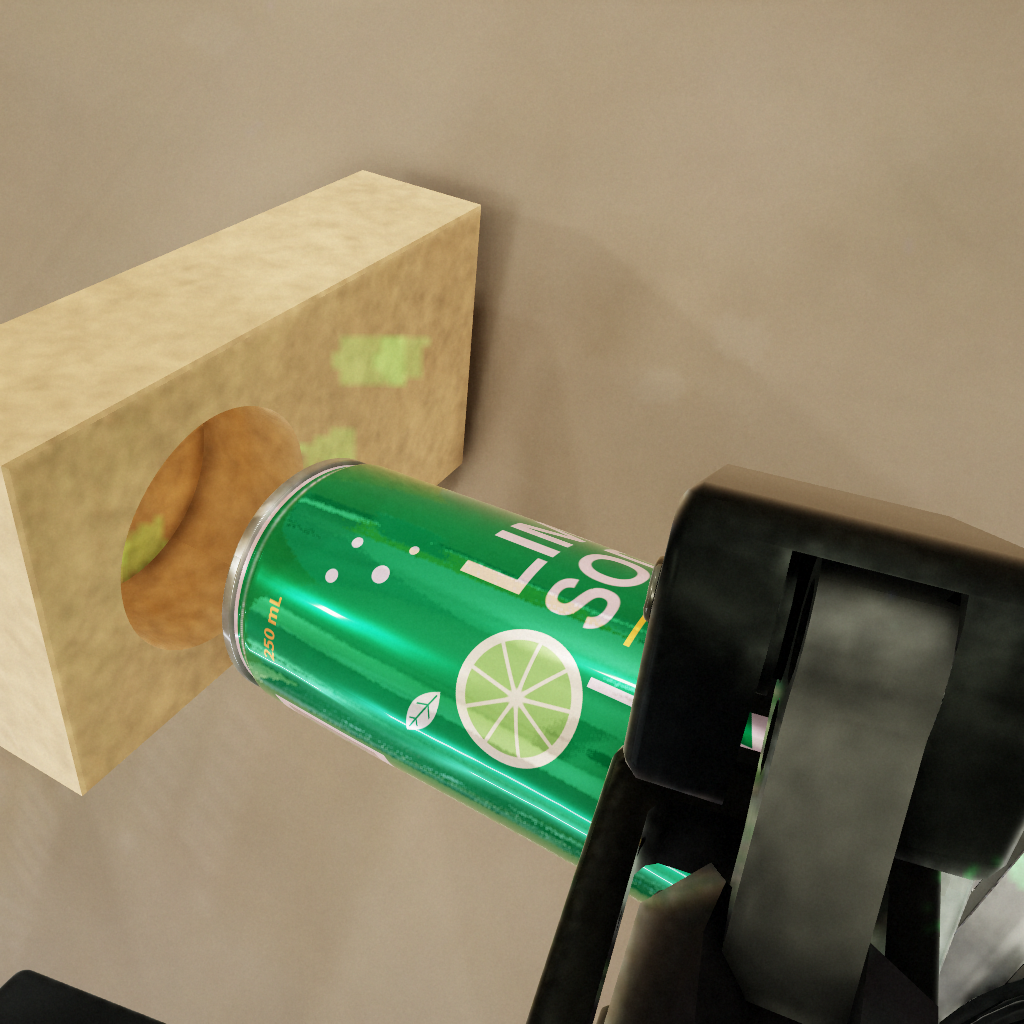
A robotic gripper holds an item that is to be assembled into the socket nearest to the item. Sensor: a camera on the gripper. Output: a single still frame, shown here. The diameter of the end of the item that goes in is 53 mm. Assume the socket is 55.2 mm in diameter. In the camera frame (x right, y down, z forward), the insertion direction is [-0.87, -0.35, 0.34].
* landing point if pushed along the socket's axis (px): (233,536)
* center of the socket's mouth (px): (221,530)
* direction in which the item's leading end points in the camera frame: [-0.82, -0.31, 0.48]
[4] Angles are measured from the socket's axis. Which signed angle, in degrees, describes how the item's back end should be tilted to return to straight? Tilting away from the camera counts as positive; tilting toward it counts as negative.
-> +8.6°
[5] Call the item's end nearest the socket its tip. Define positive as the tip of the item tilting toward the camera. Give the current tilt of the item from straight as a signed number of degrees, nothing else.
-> -8.6
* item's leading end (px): (313,573)
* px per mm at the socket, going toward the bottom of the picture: 4.8
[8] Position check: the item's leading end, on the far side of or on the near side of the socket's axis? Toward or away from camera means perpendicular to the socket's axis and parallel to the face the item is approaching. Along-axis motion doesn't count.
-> far side
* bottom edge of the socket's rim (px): (160,650)
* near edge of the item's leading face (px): (238,538)
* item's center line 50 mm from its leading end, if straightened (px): (523,670)
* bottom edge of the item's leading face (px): (259,685)
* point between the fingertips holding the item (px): (756,727)
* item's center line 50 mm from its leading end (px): (511,663)
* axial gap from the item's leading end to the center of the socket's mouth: 21.5 mm
